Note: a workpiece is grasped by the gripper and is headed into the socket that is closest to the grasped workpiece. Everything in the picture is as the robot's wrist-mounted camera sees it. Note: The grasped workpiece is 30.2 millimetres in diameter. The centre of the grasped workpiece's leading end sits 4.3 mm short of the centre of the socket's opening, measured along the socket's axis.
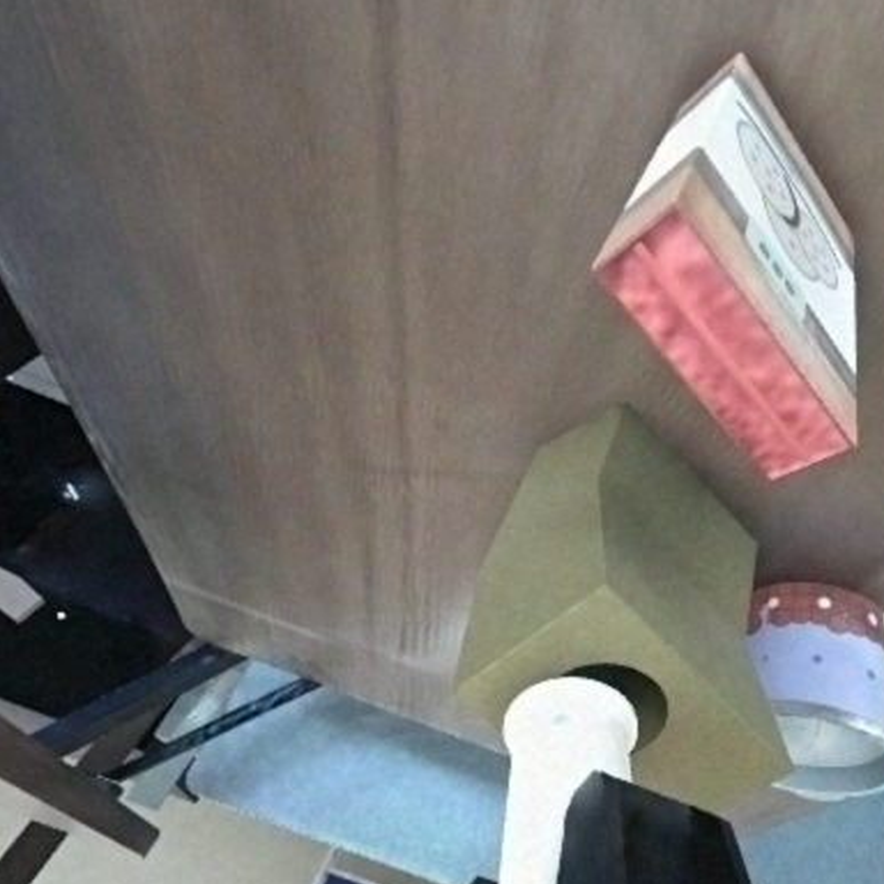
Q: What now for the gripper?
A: Shift the workpiece 7 mm to the right and 1 mm further from the camera. Then guide it straight in.
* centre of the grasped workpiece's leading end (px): (570, 726)
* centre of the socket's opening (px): (602, 714)
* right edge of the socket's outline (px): (668, 711)
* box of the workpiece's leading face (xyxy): [504, 676, 636, 771]
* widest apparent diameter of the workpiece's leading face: 133 px
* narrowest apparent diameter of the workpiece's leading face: 94 px
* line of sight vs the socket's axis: 46°
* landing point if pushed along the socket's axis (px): (570, 712)
